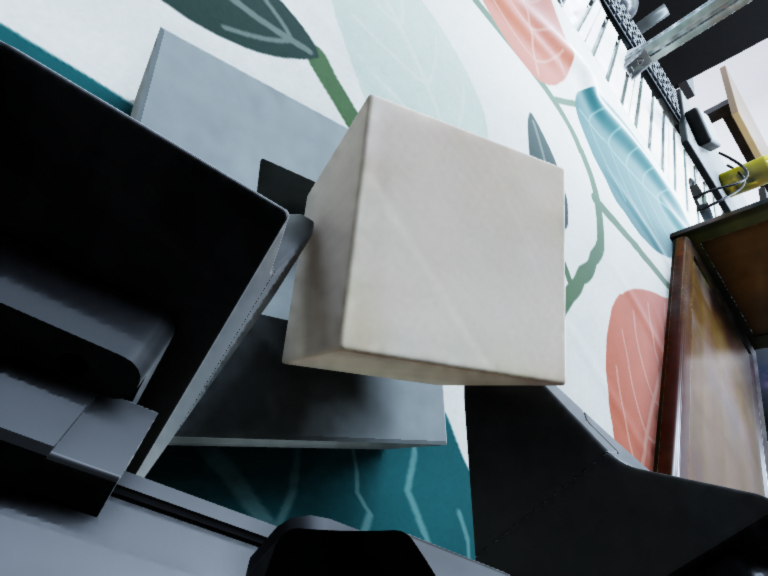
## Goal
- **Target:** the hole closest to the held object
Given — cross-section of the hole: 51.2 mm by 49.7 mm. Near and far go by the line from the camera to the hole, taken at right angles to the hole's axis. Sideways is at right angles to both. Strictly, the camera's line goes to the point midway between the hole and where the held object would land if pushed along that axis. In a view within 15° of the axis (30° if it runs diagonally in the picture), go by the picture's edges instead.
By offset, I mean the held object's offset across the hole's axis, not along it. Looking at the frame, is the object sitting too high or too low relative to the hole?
Too low

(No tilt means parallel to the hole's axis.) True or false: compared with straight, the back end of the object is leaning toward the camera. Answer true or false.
true

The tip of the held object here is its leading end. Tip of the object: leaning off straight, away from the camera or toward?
Away

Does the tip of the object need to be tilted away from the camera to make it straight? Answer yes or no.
no
